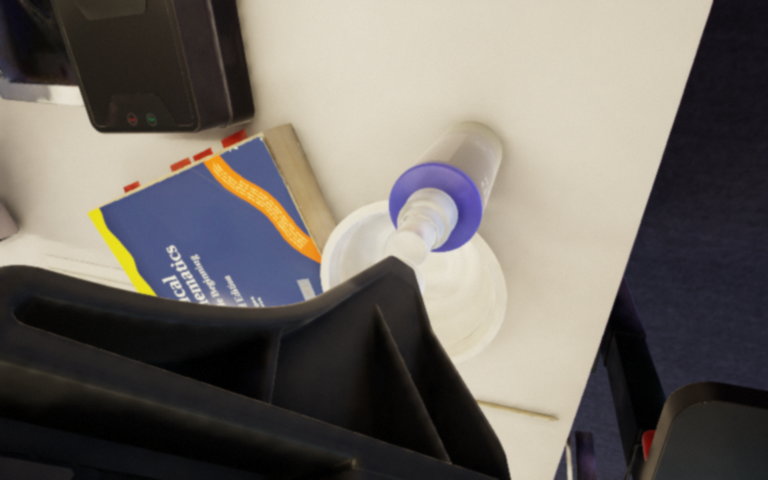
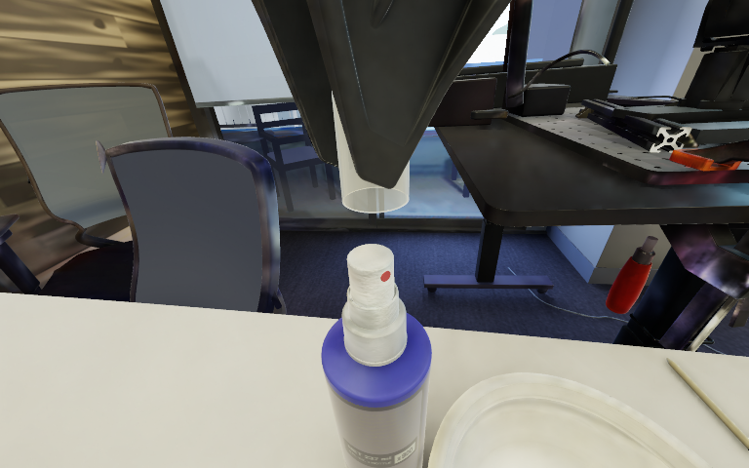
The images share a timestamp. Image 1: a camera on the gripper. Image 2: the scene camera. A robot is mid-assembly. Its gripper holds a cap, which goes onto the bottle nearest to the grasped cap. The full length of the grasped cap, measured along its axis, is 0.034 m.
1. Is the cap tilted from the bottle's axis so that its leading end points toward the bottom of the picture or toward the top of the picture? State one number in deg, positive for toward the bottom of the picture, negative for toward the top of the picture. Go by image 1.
-1

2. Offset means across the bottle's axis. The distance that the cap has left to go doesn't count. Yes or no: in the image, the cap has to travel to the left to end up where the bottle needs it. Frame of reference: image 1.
Yes

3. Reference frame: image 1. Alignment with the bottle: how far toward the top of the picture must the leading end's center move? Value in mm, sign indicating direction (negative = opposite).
+2.9

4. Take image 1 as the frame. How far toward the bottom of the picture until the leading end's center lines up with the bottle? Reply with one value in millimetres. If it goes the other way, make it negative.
-2.9
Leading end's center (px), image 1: (397, 280)
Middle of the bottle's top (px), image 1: (407, 250)
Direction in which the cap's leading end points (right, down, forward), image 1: [0.31, -0.41, 0.86]
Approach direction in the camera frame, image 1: [0.32, -0.40, 0.86]
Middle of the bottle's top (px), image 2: (370, 255)
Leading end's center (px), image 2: (375, 199)
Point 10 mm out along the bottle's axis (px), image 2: (368, 231)
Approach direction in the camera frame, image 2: [0.05, 0.87, 0.50]
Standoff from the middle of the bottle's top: 21.6 mm
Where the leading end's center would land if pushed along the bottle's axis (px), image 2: (378, 252)
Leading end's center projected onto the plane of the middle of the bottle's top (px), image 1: (411, 256)
